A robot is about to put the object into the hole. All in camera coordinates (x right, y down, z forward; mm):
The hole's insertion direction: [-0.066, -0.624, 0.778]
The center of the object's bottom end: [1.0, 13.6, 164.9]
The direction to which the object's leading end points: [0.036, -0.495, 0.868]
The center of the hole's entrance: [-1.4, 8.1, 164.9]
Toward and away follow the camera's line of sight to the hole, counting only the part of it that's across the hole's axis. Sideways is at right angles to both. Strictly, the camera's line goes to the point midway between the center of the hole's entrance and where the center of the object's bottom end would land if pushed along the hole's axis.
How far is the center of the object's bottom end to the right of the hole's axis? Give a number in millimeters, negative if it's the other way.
+1.9
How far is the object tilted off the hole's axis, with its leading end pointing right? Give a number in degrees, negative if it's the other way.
+5
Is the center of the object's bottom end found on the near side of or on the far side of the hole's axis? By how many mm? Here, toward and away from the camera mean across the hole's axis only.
far side, 4.4 mm
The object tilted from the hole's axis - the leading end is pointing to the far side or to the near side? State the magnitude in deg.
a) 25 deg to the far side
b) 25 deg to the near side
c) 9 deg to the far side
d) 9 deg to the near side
c
